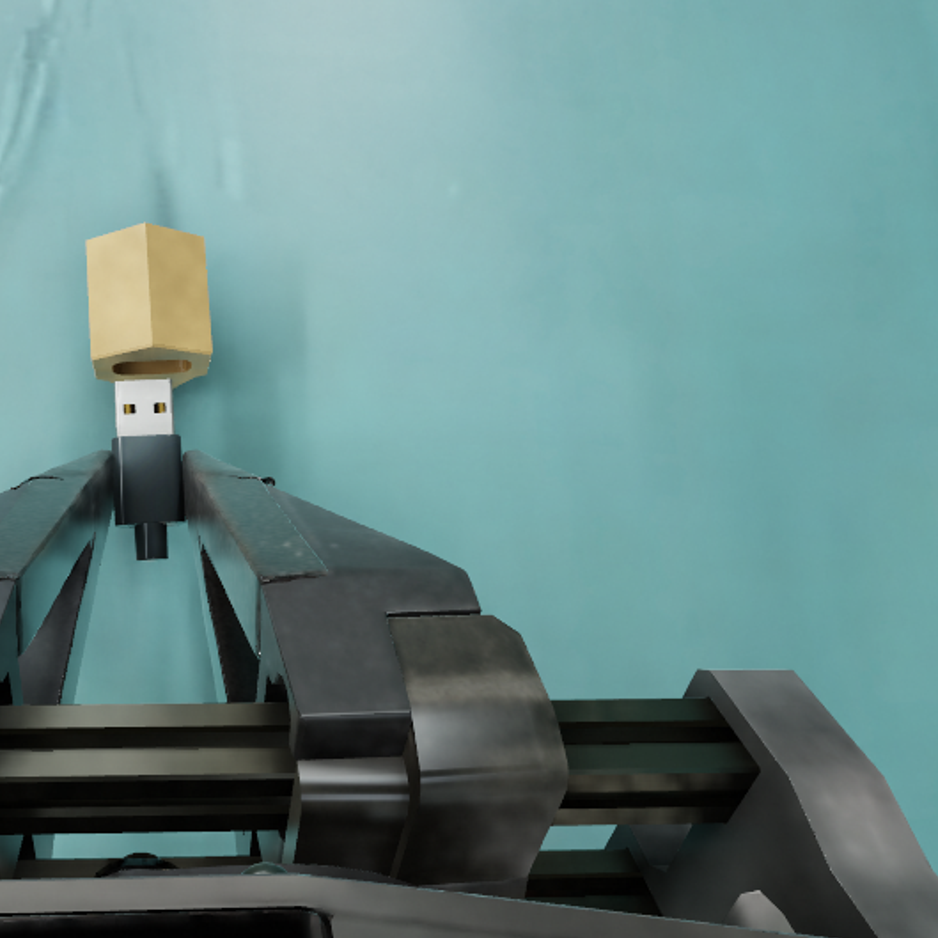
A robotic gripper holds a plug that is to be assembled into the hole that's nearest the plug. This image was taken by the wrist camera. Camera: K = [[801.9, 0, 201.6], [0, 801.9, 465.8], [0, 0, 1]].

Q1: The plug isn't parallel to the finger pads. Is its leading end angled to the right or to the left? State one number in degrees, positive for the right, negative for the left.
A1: -3.3

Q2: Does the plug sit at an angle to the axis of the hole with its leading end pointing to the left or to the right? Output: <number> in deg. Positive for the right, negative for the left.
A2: 0.2

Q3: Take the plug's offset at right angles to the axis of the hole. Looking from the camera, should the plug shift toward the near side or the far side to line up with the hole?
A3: Far side

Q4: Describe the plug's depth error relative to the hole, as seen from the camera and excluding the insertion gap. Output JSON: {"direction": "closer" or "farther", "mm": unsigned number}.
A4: {"direction": "closer", "mm": 5.5}

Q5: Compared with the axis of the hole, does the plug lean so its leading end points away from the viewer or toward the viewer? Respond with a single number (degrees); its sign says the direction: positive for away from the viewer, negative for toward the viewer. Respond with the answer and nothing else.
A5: 1.0

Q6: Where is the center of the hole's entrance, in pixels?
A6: (152, 367)

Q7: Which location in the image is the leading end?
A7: (143, 383)

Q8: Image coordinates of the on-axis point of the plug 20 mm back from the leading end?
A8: (148, 477)

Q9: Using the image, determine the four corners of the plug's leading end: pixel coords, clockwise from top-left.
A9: (114, 381), (172, 378), (171, 385), (115, 387)

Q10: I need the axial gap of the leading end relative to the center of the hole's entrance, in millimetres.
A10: 5.0 mm

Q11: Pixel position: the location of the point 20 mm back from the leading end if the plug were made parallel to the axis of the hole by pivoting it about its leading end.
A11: (148, 477)

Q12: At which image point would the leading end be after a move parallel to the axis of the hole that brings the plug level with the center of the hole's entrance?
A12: (142, 360)
